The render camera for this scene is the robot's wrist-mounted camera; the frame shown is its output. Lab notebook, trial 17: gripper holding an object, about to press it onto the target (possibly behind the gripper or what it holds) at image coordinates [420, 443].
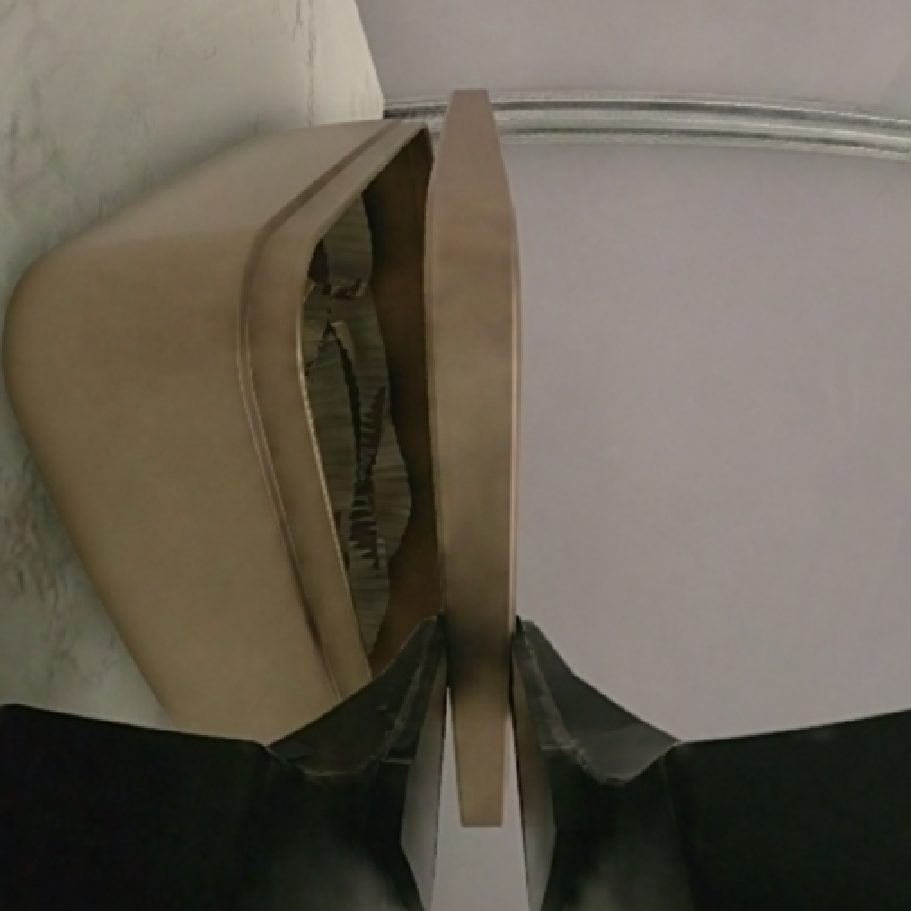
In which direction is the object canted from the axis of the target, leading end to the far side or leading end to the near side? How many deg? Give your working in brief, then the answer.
If it were straight, the object would be seen about 84° from end-on
It's seen about 88° from end-on
Its rear end leans 88 - 84 = 4° to the far side, so its leading end points to the near side
Answer: Near side, 4°
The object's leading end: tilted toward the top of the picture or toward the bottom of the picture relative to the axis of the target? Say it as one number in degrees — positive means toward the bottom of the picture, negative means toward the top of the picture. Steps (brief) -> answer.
Leading end at [456, 429]
10 mm back along its center line: [489, 429]
If it were straight, that would be at [489, 429]
The difference has a component of 0.2 px toward the top of the picture
At about 3.3 px/mm, that's 0.2 / 3.3 = 0.1 mm
Its rear end leans asin(0.1 / 10) = 1° that way, so its leading end points toward the bottom of the picture
Answer: 1
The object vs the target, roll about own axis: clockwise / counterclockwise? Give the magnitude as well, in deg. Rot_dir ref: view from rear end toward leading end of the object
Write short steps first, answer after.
Across its leading end, its midline runs from [443, 114] to [464, 628]
Matched to the target, that would run from [444, 113] to [464, 632]
So it's rolled about 1° counterclockwise
Answer: Counterclockwise, 1°
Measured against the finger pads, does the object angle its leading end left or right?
Left
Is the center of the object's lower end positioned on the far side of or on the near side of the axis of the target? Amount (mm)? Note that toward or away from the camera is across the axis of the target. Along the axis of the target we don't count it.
Hard to tell from this view: probably between 20.0 mm to the near side and 5.0 mm to the near side. I'd look again from closer, or from another side.
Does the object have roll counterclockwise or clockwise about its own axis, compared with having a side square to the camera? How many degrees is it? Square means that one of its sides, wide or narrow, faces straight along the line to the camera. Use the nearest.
Counterclockwise, 34°
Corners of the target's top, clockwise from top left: [430, 112], [461, 492], [417, 841], [279, 270]
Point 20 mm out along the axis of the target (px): [483, 442]
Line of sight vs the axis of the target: 81°
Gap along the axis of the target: 12.5 mm
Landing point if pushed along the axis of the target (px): [415, 430]
